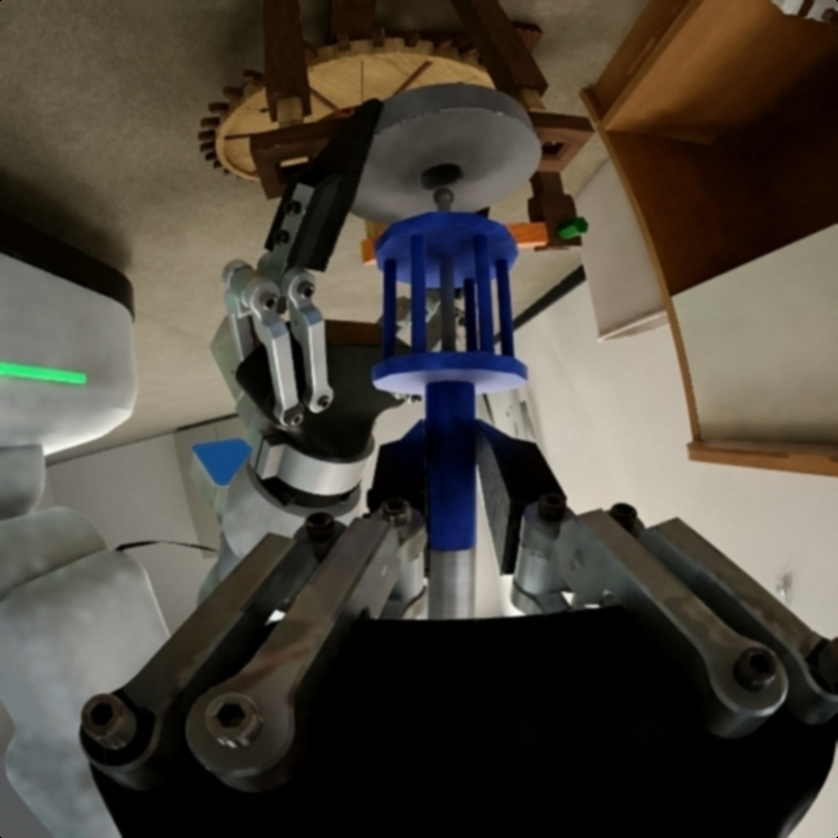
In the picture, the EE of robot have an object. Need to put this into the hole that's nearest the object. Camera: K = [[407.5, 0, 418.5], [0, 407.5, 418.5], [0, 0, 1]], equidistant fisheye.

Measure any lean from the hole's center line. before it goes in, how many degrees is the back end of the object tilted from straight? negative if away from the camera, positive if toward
+7.3°
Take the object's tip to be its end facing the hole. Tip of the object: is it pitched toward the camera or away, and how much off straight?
Away, 7.3°
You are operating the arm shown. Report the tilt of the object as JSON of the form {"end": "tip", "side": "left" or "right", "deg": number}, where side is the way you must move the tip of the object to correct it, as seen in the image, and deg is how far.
{"end": "tip", "side": "left", "deg": 10.3}
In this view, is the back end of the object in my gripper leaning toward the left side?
Yes
